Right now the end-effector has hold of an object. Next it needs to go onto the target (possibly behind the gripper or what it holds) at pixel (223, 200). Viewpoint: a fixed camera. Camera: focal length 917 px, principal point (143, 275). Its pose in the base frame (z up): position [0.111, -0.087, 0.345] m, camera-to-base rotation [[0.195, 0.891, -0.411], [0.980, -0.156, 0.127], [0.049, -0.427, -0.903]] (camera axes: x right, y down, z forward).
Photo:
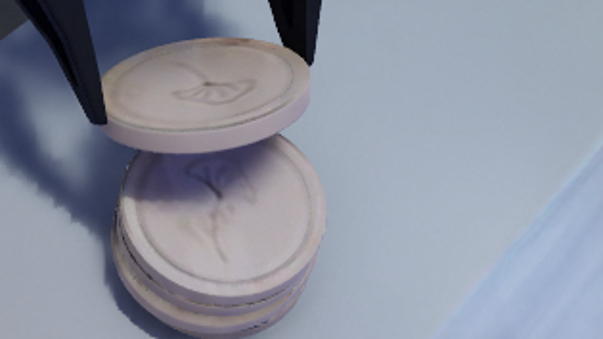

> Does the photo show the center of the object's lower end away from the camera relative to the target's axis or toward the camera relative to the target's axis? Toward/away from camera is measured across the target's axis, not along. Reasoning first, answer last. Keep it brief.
Leading end at (202, 102), target at (223, 200)
Gap along the axis ≈ 23.9 mm
Pushed straight on, it lands at (195, 138)
Its miss has a component of 55.1 px away from the camera
Scale that way ≈ 2.21 px/mm
Offset = 55.1 / 2.21 = 24.9 mm
Final answer: away

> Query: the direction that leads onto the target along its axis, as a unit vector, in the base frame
[0.00, 0.00, -1.00]

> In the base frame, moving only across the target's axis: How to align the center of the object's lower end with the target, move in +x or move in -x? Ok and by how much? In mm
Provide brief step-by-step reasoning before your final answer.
Move right ≈ 15.6 mm, along [0.40, 0.92, 0.00]
Move away from the camera ≈ -24.9 mm, along [-0.92, 0.40, 0.00]
x: 15.6 × 0.4 + -24.9 × -0.92 = 29.1 mm
Final answer: 29.1 mm +x

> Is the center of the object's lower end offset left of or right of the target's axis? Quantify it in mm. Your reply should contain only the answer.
15.6 mm left

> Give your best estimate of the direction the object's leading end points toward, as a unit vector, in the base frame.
[0.50, 0.07, -0.87]

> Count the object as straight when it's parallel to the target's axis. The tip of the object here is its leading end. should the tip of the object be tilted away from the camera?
yes

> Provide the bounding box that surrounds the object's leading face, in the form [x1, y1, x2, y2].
[96, 57, 311, 155]

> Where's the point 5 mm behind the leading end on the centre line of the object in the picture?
(201, 89)

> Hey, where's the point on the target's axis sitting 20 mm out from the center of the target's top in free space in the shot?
(231, 172)

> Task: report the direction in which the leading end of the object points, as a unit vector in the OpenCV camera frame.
[0.13, 0.80, 0.59]

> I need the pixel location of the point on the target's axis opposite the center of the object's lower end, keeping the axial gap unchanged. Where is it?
(232, 167)
